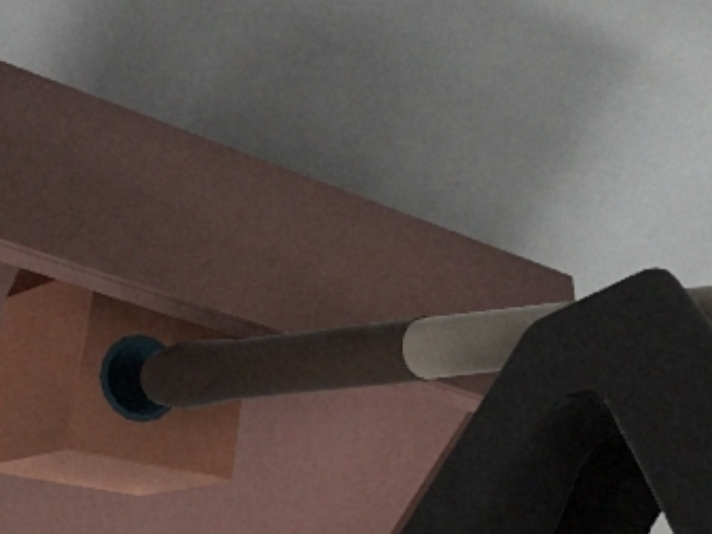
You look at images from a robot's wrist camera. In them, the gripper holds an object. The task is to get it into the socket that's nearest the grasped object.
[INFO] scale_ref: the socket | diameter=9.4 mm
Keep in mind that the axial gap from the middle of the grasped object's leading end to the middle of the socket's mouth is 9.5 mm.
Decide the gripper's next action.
Swing the object's tail end 4 degrees toward the top of the picture, pivoting on its leading end. Shift the object 0.7 mm toward the top of the picture and 2.9 mm further from the camera. Then guide it straight in.
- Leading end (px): (165, 377)
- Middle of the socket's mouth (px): (141, 378)
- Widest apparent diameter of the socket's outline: 73 px
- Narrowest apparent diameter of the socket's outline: 65 px
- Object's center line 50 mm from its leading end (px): (456, 344)
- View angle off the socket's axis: 33 degrees
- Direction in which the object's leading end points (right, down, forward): [-0.80, 0.10, 0.59]
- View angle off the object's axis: 33 degrees
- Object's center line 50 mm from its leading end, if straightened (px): (453, 307)
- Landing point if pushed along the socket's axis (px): (122, 388)
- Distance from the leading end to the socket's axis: 3.0 mm
